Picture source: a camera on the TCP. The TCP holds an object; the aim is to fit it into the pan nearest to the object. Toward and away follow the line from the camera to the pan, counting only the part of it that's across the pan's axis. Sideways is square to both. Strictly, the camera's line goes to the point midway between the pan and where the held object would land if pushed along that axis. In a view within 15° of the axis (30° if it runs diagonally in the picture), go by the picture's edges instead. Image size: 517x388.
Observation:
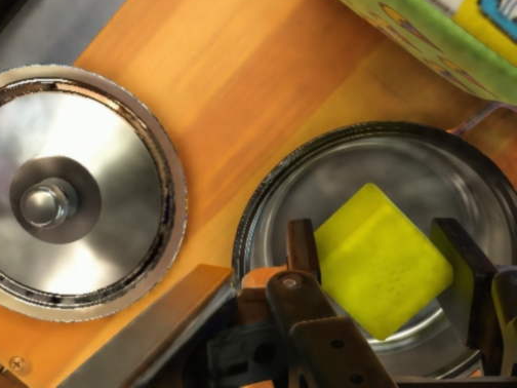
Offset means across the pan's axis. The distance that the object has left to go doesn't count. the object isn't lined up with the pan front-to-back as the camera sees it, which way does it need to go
back, away from the camera

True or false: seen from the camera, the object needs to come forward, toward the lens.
False
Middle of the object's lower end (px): (366,241)
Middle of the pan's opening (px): (380,271)
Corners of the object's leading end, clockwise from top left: (302,241), (369,179), (431,242), (364,301)
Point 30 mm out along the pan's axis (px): (401,309)
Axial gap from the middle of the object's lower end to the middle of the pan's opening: 6.4 mm
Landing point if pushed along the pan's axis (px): (363,235)
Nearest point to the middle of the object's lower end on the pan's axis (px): (384,278)
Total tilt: 1°
